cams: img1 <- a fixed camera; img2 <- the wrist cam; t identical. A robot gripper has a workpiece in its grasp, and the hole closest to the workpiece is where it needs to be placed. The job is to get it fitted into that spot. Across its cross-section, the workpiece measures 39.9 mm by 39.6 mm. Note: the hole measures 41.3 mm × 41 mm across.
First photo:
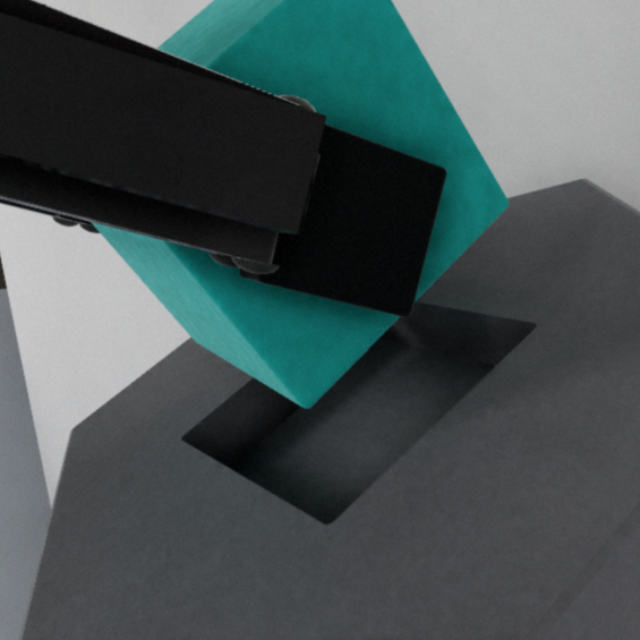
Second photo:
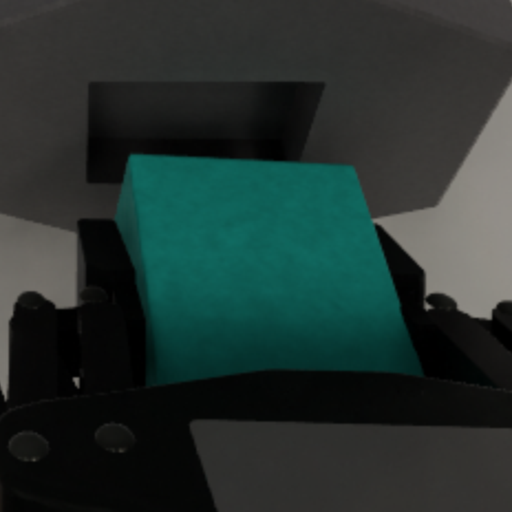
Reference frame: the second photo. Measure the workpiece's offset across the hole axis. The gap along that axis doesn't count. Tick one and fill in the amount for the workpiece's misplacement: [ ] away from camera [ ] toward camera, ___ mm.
Away from camera, 9 mm

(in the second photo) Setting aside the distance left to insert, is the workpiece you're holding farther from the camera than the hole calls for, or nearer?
Farther

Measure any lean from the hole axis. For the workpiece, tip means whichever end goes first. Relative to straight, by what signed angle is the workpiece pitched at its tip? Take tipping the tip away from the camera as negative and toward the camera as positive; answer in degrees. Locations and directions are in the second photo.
-8°

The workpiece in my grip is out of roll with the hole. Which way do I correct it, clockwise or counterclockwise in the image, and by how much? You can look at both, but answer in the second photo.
Counterclockwise, by 6°.

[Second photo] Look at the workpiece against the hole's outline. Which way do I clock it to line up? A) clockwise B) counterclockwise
B

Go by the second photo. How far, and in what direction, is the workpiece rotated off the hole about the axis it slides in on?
6 degrees clockwise

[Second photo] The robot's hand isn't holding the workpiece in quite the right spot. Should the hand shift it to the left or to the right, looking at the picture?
It should shift it to the left.

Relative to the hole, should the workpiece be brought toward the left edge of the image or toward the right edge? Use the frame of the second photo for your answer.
It should be brought toward the left edge.

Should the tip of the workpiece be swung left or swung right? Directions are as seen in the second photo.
It should be swung right.

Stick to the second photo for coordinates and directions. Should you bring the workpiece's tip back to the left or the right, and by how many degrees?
The right, 3°
